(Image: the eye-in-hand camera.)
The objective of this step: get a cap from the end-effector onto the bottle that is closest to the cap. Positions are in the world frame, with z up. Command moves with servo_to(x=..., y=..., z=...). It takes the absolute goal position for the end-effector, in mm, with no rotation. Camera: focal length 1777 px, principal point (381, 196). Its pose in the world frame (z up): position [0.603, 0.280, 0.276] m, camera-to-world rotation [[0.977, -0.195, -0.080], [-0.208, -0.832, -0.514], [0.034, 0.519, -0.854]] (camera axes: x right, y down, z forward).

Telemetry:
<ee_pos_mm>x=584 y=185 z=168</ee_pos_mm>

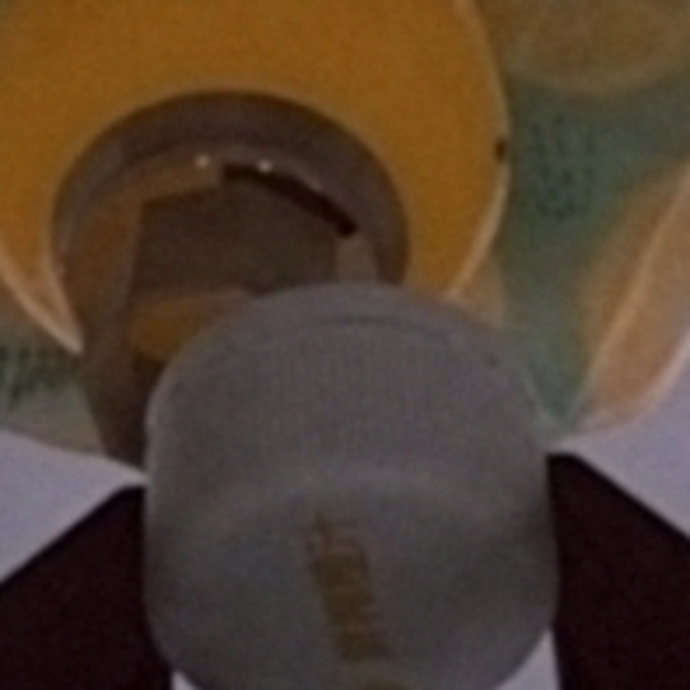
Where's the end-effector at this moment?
x=584 y=185 z=168
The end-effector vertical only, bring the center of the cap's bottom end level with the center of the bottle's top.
servo_to(x=584, y=185, z=152)
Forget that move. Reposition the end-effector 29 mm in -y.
servo_to(x=584, y=156, z=168)
